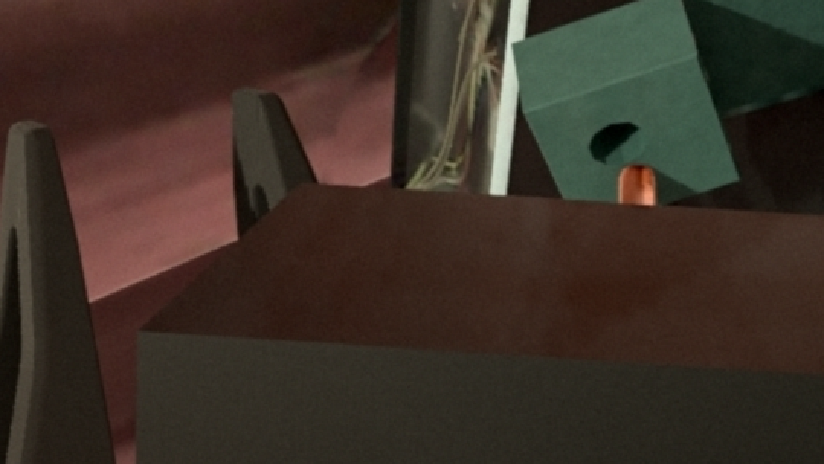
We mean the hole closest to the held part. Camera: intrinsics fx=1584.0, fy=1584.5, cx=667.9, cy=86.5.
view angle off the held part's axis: 42°

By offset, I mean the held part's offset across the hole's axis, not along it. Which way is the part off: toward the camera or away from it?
Away from the camera, 8 mm.
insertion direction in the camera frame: [-0.18, -0.64, 0.75]
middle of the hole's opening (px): (618, 143)
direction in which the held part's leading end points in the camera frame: [0.00, -0.63, 0.78]
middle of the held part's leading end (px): (637, 177)
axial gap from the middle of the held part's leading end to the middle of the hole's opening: 1 mm
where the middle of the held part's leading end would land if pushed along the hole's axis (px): (636, 175)

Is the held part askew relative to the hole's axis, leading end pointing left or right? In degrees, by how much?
right, 10°

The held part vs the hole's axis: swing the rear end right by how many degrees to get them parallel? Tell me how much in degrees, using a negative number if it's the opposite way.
+10
